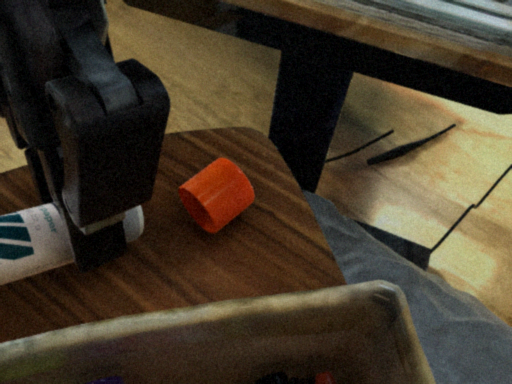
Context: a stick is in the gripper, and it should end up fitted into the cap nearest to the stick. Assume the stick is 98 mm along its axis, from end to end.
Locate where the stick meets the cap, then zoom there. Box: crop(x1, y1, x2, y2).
crop(0, 50, 300, 350)
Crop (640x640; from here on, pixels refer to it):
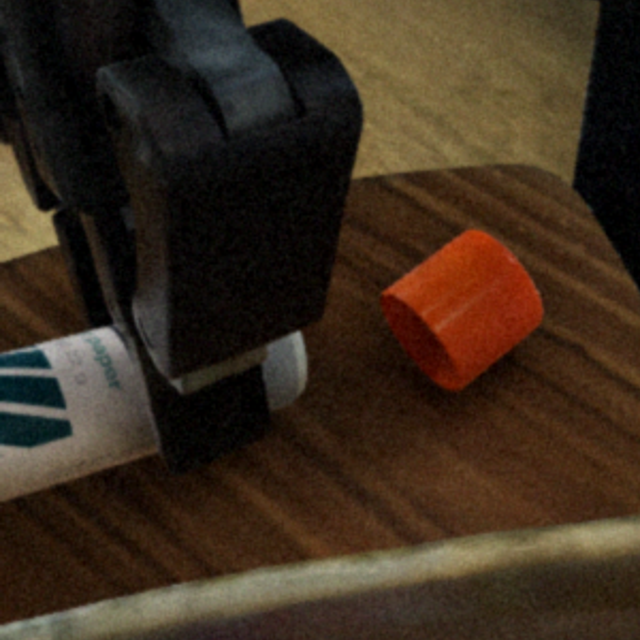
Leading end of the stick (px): (285, 346)
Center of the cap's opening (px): (420, 342)
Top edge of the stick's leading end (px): (267, 297)
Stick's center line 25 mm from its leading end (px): (172, 378)
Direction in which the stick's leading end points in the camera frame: [0.80, -0.24, 0.56]
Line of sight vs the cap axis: 74 deg
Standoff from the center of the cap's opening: 22.7 mm
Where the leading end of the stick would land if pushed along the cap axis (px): (368, 284)
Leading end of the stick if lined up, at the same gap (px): (338, 406)
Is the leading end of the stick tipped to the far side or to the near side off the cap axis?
Far side
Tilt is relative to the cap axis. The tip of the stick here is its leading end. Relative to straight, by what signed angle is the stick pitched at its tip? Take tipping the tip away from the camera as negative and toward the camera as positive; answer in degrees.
-13°
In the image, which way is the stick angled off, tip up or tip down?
Tip down
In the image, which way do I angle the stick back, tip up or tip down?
Tip up
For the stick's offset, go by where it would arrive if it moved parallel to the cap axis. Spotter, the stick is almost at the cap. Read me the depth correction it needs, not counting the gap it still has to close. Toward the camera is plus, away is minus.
+4.3 mm
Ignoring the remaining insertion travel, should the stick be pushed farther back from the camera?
No.
